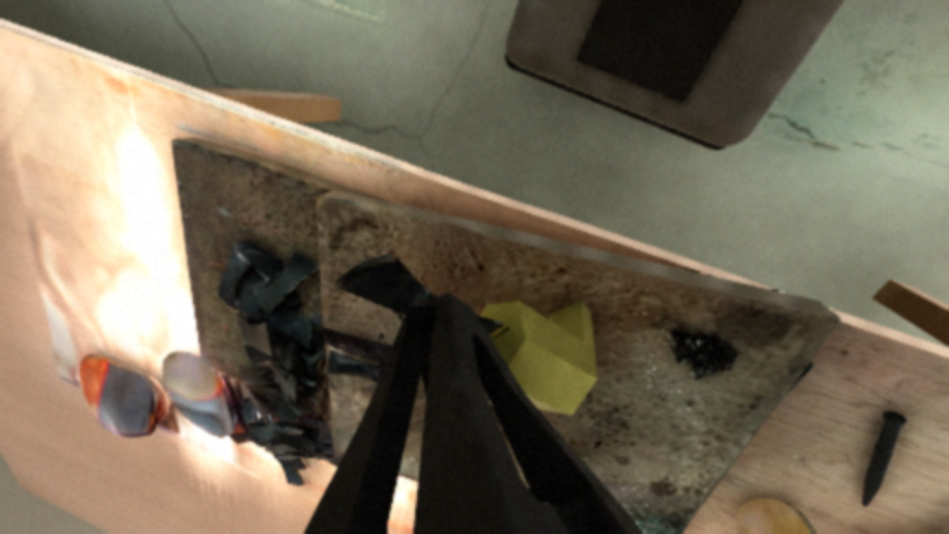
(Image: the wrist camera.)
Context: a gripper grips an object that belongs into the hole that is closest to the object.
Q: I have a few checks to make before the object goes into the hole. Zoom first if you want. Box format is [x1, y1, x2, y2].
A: [300, 190, 540, 430]
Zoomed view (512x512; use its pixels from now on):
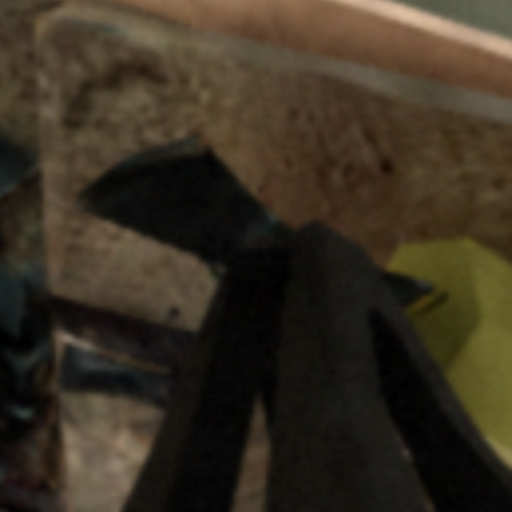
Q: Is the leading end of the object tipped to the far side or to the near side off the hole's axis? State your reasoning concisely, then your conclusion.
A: If it were straight, the object would be seen about 53° from end-on
It's seen about 37° from end-on
Its back end leans 53 - 37 = 16° to the near side, so its leading end points to the far side
So: Far side
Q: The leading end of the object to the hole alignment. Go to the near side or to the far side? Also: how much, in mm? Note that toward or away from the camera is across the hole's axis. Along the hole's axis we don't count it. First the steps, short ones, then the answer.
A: Leading end at (395, 311), hole at (409, 319)
Gap along the axis ≈ 3.4 mm
Pushed straight in, it lands at (408, 318)
Its miss has a component of 1.4 px to the far side
Scale that way ≈ 3.43 px/mm
Offset = 1.4 / 3.43 = 0.4 mm
So: 0.4 mm to the near side
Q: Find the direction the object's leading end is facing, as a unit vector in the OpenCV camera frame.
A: [0.56, 0.43, 0.71]
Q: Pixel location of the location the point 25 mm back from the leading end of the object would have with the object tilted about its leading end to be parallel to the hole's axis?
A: (285, 254)
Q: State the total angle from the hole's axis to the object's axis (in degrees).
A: 16
